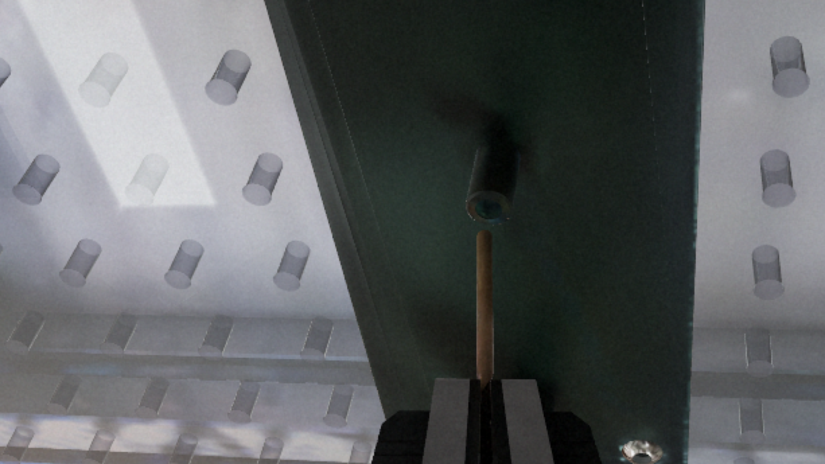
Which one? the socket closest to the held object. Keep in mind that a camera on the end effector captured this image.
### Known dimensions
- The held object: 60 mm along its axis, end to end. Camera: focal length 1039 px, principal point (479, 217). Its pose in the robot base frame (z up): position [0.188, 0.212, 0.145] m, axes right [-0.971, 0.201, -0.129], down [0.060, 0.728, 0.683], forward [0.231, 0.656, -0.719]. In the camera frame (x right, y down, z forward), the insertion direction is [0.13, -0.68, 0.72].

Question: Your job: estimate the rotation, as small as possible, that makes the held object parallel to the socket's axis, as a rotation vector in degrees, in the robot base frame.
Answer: [4, 7, 0]
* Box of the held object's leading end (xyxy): [477, 229, 492, 239]
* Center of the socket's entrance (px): (488, 209)
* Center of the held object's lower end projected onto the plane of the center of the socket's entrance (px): (489, 209)
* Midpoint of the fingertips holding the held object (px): (485, 460)

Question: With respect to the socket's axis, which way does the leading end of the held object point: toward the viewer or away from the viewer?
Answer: Toward

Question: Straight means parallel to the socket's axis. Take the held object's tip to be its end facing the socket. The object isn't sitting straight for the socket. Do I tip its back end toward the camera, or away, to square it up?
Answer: Toward
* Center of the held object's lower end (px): (484, 234)
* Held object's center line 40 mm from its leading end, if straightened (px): (448, 437)
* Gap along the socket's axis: 6 mm

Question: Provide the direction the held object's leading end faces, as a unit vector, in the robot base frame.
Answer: [0.11, -0.08, -0.99]
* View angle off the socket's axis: 44°
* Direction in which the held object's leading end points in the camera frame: [0.00, -0.73, 0.69]

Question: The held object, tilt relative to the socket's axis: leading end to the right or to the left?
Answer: Left
